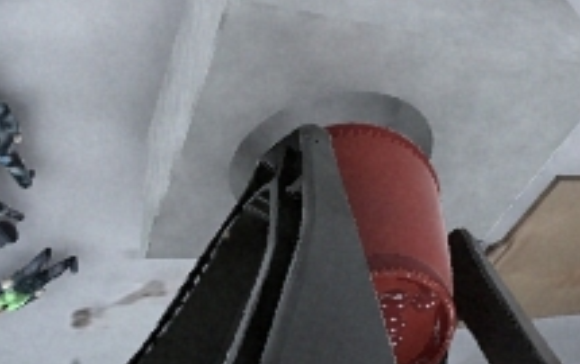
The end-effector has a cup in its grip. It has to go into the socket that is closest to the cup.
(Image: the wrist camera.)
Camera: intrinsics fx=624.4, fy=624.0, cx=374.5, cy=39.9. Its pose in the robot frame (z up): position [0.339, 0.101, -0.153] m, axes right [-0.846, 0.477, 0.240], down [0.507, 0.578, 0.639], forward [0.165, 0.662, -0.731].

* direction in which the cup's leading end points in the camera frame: [-0.21, -0.34, 0.92]

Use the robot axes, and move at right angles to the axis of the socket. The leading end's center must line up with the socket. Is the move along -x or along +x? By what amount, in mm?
0.7 mm -x
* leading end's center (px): (343, 210)

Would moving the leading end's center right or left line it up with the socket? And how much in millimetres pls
0.5 mm right
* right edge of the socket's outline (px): (433, 139)

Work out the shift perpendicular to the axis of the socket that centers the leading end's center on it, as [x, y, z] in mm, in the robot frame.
[-0.7, -0.4, 0.0]
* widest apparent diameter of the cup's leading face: 201 px
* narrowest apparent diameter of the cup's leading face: 164 px

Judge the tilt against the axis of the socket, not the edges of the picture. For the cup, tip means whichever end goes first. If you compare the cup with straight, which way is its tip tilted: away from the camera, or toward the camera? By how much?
Away from the camera, 20 degrees

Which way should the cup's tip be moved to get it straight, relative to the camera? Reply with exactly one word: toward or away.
toward
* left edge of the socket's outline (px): (231, 192)

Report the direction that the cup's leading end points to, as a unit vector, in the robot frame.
[0.15, 0.31, -0.94]
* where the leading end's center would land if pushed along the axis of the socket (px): (332, 167)
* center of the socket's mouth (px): (334, 165)
